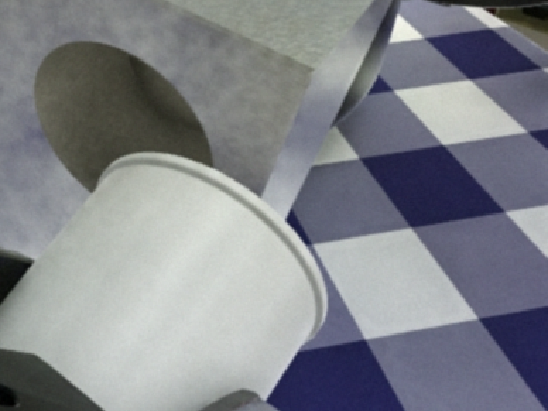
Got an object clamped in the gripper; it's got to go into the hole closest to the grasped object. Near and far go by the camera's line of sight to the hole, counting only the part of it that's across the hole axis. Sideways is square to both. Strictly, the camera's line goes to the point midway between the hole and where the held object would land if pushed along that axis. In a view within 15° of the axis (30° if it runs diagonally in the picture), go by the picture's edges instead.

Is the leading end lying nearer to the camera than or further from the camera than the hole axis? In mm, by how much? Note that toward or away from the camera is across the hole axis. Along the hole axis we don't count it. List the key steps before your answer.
Leading end at [203, 251], hole at [117, 137]
Gap along the axis ≈ 19.7 mm
Pushed straight in, it lands at [252, 188]
Its miss has a component of 54.1 px nearer to the camera
Scale that way ≈ 3.16 px/mm
Offset = 54.1 / 3.16 = 17.1 mm
Answer: Nearer, 17.1 mm
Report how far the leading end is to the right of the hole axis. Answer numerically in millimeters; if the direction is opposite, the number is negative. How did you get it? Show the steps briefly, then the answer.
Leading end at [203, 251], hole at [117, 137]
Gap along the axis ≈ 19.7 mm
Pushed straight in, it lands at [252, 188]
Its miss has a component of 133.4 px to the right
Scale that way ≈ 4.75 px/mm
Offset = 133.4 / 4.75 = 28.1 mm
Answer: 28.1
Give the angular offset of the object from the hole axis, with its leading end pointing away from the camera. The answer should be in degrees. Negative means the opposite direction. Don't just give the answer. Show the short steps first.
Leading end at [203, 251]
30 mm back along its center line: [104, 380]
If it were straight, that would be at [106, 374]
The difference has a component of 6.2 px further from the camera
At about 2.72 px/mm, that's 6.2 / 2.72 = 2.3 mm
Its rear end leans asin(2.3 / 30) = 4° that way, so its leading end points nearer to the camera
Answer: -4
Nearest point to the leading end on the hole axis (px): [62, 187]
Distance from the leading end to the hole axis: 32.9 mm
